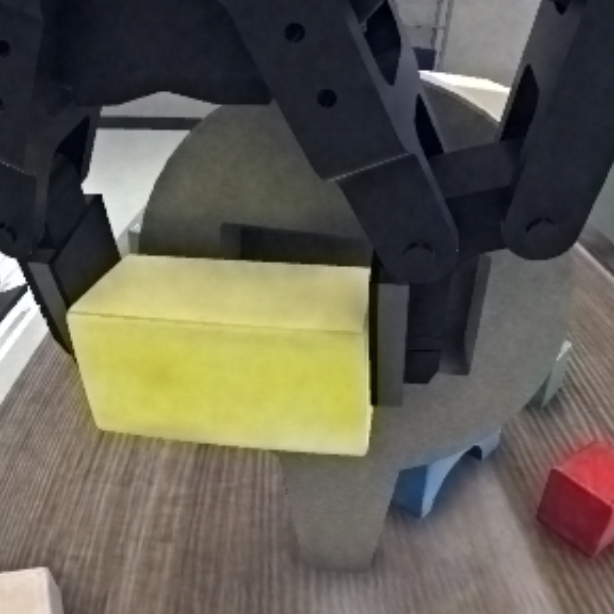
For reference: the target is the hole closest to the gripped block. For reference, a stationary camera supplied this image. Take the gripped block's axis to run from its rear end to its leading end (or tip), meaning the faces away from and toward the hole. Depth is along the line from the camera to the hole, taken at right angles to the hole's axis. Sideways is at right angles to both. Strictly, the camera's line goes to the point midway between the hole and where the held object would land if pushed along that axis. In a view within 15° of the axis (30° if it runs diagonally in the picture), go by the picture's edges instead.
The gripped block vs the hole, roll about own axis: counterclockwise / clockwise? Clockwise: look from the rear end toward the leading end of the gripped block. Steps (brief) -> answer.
Across its leading end, its midline runs from (137, 307) to (378, 324)
Matched to the hole, that would run from (136, 300) to (377, 331)
So it's rolled about 4° counterclockwise
So: counterclockwise
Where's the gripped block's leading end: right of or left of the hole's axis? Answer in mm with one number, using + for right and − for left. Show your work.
Leading end at (251, 316), hole at (348, 304)
Gap along the axis ≈ 7.9 mm
Pushed straight in, it lands at (259, 300)
Its miss has a component of 85.4 px left
Scale that way ≈ 4.11 px/mm
Offset = 85.4 / 4.11 = 20.8 mm
So: -20.8
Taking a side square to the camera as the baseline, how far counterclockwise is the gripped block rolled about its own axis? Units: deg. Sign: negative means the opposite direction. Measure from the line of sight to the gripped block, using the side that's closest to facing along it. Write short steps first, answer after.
Across its leading end, its midline runs from (137, 307) to (378, 324)
Square to the camera, that would run from (141, 254) to (362, 373)
So it's rolled about 28° counterclockwise
So: 28
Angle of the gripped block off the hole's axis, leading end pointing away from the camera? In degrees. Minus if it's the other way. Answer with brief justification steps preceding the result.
If it were straight, the gripped block would be seen about 32° from end-on
It's seen about 33° from end-on
Its rear end leans 33 - 32 = 1° farther from the camera, so its leading end points closer to the camera
So: -1
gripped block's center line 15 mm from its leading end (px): (234, 351)
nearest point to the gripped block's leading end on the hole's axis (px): (345, 319)
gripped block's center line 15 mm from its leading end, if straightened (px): (234, 350)
